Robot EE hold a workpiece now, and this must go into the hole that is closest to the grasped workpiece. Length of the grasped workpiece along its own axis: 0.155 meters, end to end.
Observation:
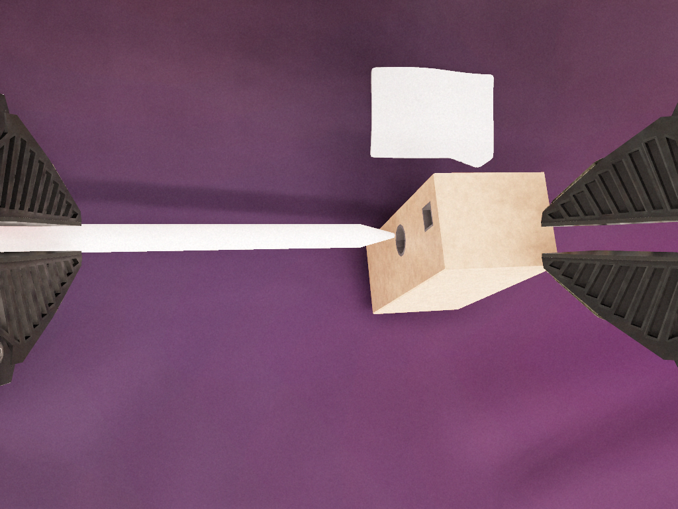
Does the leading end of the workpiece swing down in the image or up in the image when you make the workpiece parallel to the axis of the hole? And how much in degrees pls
0.9° up
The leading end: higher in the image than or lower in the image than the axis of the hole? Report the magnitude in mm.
1.9 mm higher
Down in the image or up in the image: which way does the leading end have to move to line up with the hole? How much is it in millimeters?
1.9 mm down
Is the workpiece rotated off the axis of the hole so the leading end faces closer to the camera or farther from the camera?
farther
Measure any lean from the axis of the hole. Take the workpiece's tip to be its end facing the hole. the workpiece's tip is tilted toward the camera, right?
no
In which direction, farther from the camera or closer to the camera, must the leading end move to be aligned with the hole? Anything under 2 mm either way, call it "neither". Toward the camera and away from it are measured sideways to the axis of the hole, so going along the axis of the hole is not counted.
closer
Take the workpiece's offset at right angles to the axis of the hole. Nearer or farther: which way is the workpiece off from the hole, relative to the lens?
Farther
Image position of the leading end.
(394, 235)
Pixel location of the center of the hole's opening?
(400, 240)
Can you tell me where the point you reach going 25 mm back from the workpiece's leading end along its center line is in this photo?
(336, 236)
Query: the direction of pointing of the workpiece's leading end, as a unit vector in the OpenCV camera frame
[0.89, -0.02, 0.46]
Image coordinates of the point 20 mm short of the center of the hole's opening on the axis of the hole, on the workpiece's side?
(348, 241)
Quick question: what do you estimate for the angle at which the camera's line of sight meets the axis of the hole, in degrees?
71.7
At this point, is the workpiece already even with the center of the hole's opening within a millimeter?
yes
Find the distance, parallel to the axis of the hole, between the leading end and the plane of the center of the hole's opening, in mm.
0.3 mm
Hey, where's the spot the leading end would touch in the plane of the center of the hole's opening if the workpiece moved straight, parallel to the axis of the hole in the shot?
(395, 235)
